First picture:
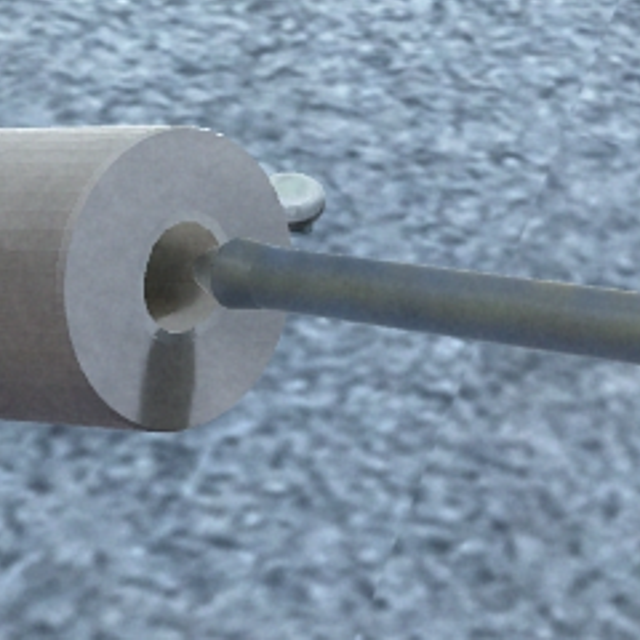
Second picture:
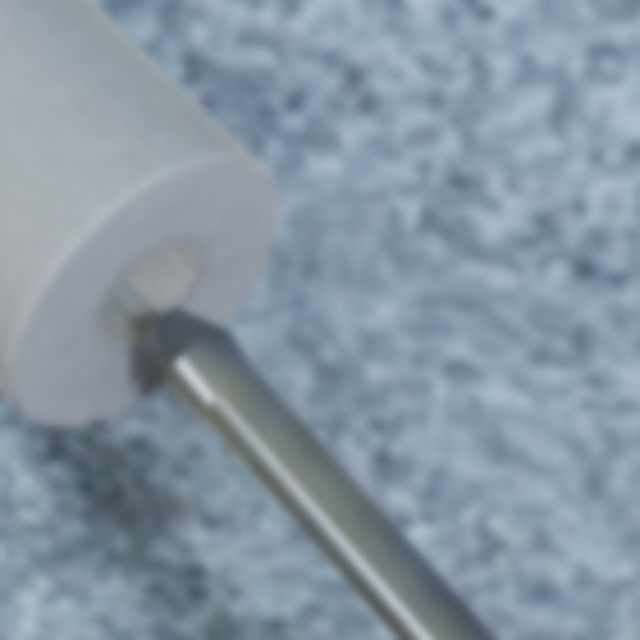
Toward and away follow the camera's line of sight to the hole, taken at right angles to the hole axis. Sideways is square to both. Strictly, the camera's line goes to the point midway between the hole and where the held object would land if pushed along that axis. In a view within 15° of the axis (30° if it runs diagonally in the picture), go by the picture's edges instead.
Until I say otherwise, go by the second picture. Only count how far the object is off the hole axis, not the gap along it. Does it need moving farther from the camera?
Yes.

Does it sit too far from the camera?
No.

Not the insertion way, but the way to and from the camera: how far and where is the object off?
0.6 mm too close to the camera

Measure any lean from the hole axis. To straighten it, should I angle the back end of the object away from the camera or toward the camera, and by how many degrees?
Toward the camera, 3.2 degrees
